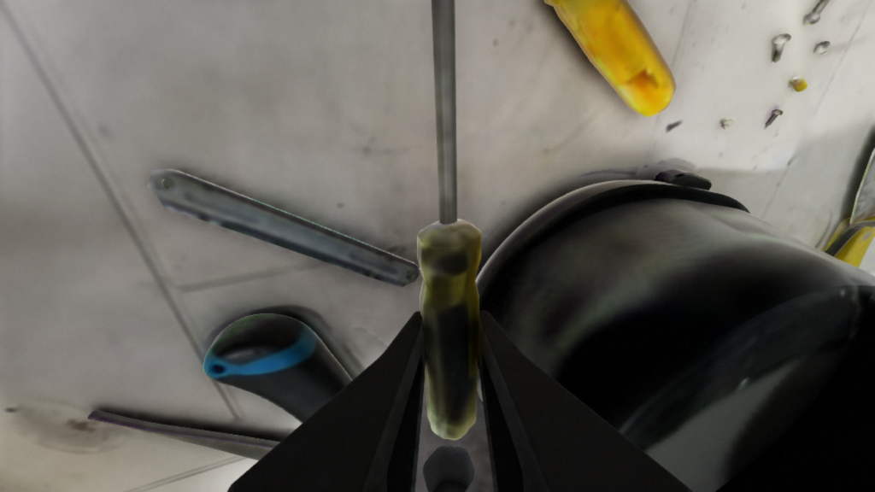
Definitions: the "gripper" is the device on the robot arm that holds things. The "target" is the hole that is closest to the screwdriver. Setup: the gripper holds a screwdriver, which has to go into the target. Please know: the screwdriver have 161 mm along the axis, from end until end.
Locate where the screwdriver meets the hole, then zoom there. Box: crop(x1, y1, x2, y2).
crop(290, 192, 590, 492)
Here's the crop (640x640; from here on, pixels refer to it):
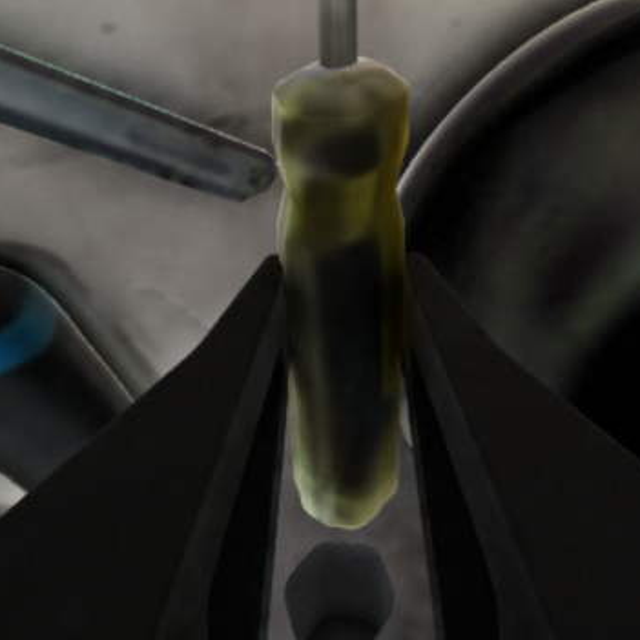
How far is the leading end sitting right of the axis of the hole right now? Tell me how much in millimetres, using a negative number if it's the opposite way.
2.3
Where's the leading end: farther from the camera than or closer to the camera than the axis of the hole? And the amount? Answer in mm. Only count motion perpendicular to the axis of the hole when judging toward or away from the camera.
Farther, 1.5 mm
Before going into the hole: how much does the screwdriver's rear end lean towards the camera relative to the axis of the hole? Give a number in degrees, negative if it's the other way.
-4
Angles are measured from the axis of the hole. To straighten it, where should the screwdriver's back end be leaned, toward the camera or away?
It should be leaned toward the camera.
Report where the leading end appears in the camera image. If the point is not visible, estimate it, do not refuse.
(346, 499)
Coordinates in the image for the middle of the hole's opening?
(339, 594)
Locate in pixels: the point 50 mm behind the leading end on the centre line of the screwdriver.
(341, 294)
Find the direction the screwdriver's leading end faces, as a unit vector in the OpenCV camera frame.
[0.04, 0.90, 0.43]
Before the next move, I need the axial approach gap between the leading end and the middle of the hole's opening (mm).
31.6 mm
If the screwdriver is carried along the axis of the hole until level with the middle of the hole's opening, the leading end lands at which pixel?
(349, 586)
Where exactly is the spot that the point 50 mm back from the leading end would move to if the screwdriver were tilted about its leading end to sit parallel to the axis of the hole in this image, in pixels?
(338, 310)
